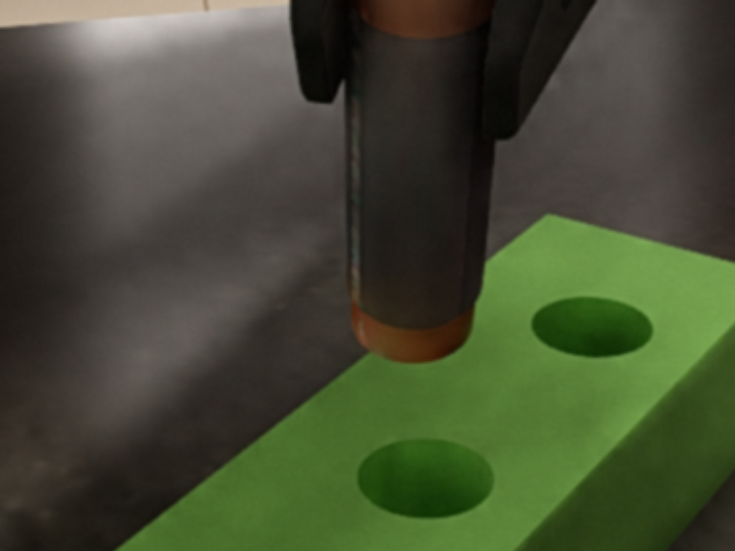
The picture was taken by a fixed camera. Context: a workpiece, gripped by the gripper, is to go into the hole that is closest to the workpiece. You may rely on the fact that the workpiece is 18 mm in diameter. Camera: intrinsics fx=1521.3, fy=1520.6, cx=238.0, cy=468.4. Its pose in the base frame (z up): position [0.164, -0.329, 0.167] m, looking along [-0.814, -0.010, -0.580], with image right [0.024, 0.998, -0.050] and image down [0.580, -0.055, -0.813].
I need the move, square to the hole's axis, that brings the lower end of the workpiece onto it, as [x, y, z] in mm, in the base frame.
[1.4, 2.1, 0.0]
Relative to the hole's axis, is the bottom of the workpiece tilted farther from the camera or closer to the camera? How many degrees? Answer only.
Farther, 15 degrees
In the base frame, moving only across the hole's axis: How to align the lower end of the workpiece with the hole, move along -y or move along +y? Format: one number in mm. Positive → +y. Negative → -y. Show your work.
Move right ≈ 2.3 mm, along [0.13, 0.99, 0.00]
Move farther from the camera ≈ -1.1 mm, along [-0.99, 0.13, 0.00]
y: 2.3 × 0.99 + -1.1 × 0.13 = 2.1 mm
=> +2.1
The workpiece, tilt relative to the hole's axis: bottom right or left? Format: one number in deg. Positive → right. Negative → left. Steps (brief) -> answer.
Bottom at (412, 322)
30 mm back along its center line: (419, 145)
If it were straight, that would be at (416, 113)
The difference has a component of 4.5 px right
At about 8.21 px/mm, that's 4.5 / 8.21 = 0.5 mm
Its top leans asin(0.5 / 30) = 1° that way, so its bottom points left
=> -1
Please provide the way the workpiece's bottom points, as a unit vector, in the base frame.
[-0.25, 0.02, -0.97]
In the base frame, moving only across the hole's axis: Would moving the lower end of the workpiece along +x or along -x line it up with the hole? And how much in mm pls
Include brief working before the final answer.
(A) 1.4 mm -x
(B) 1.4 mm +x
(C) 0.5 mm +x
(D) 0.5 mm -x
Move right ≈ 2.3 mm, along [0.13, 0.99, 0.00]
Move farther from the camera ≈ -1.1 mm, along [-0.99, 0.13, 0.00]
x: 2.3 × 0.13 + -1.1 × -0.99 = 1.4 mm
=> B
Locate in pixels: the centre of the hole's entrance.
(425, 477)
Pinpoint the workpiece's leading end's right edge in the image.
(473, 323)
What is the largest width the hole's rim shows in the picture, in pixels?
137 px
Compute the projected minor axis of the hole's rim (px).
80 px
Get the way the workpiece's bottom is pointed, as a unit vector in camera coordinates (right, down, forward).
[0.06, 0.64, 0.77]
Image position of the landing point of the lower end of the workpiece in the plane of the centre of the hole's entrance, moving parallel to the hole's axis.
(409, 472)
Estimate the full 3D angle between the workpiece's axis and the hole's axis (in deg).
15 degrees
